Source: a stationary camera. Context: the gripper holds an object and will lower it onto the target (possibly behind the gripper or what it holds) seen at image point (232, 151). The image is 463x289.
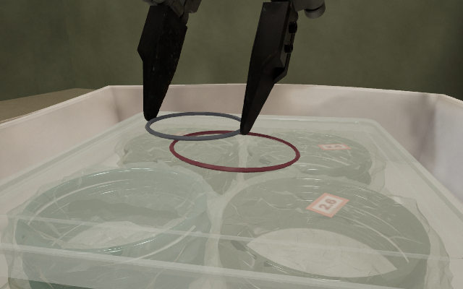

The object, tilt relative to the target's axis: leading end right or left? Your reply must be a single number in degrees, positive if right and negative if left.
-1
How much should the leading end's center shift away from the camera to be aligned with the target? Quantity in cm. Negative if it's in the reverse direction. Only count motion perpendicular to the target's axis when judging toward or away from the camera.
-2.87
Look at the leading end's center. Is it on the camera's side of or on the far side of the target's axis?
far side
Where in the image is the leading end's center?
[197, 126]
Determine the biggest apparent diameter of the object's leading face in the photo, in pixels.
101 px
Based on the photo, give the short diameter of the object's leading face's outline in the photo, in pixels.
26 px
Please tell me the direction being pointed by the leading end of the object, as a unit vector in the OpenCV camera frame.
[-0.01, 0.95, 0.31]
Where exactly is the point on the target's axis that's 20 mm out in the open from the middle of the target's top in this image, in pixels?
[232, 104]
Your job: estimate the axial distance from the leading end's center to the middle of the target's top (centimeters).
0.34 cm
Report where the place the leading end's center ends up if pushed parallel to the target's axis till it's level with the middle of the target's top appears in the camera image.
[197, 133]
